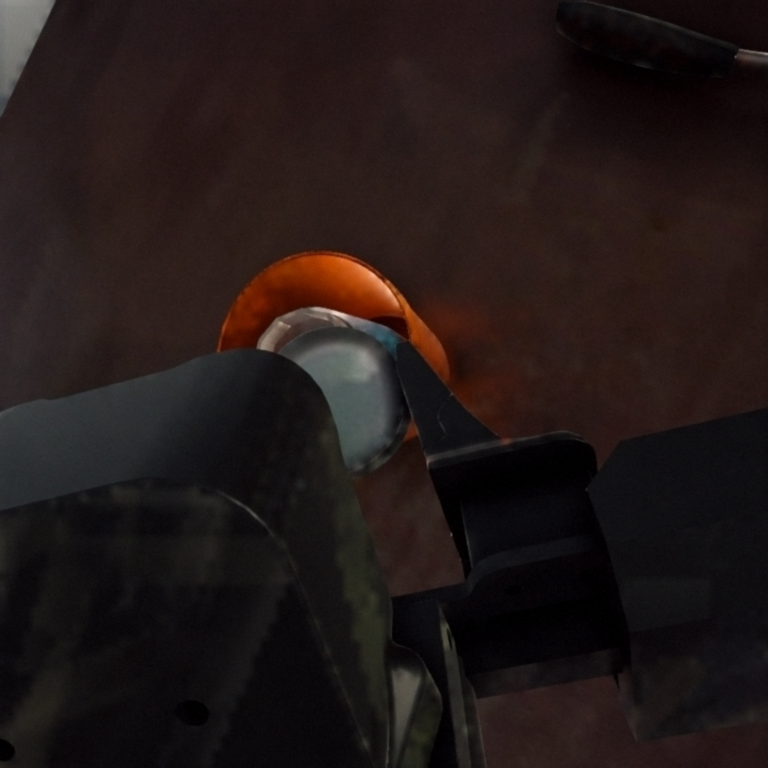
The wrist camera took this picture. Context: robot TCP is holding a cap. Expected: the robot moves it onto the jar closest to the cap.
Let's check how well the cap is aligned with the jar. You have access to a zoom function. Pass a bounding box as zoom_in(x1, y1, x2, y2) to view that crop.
zoom_in(200, 250, 530, 580)
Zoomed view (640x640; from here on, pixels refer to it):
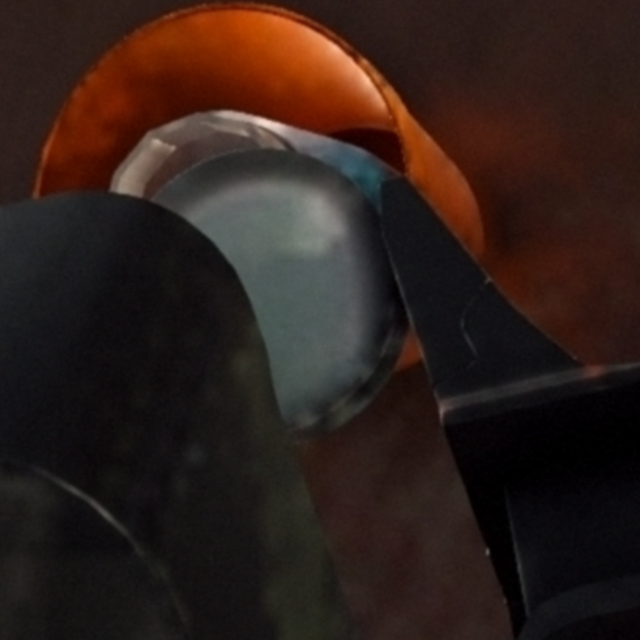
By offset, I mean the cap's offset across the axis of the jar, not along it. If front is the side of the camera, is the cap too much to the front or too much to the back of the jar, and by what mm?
Too much to the front, 21.6 mm.
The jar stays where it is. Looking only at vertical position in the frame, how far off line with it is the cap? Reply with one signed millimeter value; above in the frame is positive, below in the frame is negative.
-10.6 mm
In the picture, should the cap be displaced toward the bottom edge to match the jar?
No
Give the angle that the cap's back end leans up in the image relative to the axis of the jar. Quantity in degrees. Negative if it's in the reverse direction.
11
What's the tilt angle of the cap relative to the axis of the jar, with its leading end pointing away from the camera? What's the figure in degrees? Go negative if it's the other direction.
6
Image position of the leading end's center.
(272, 306)
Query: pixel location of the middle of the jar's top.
(198, 221)
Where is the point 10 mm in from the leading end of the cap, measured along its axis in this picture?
(255, 290)
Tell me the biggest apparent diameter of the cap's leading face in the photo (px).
283 px
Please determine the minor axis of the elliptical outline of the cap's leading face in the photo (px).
264 px
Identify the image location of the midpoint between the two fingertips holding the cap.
(241, 245)
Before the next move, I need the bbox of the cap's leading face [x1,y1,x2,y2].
[139, 172, 411, 447]
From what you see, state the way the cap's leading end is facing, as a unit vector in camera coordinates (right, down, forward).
[0.19, 0.26, 0.95]
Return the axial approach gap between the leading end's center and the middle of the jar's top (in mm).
13.0 mm
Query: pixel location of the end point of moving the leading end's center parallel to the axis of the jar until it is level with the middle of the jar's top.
(304, 310)
